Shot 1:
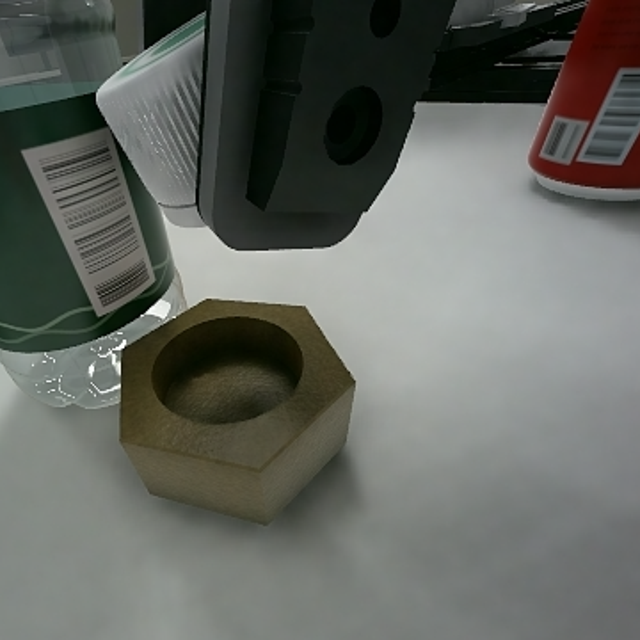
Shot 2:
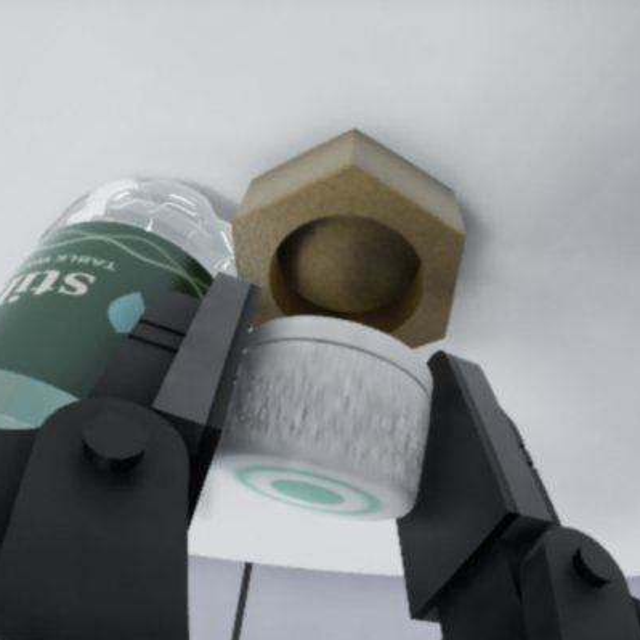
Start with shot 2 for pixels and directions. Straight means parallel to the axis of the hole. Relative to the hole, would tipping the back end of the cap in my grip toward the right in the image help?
Yes

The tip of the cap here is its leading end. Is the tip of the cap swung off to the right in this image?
Yes.

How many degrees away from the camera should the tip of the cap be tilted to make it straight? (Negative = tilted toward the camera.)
17°

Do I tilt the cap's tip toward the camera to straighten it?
No.

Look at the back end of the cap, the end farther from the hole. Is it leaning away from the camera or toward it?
Away

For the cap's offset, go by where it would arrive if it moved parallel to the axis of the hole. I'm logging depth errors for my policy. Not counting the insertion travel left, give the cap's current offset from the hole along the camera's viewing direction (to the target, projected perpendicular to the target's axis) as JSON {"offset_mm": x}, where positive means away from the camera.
{"offset_mm": -10.3}

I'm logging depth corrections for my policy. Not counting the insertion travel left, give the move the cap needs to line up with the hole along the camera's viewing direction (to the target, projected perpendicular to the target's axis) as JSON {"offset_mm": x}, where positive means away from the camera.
{"offset_mm": 10.3}

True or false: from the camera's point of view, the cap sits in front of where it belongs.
True
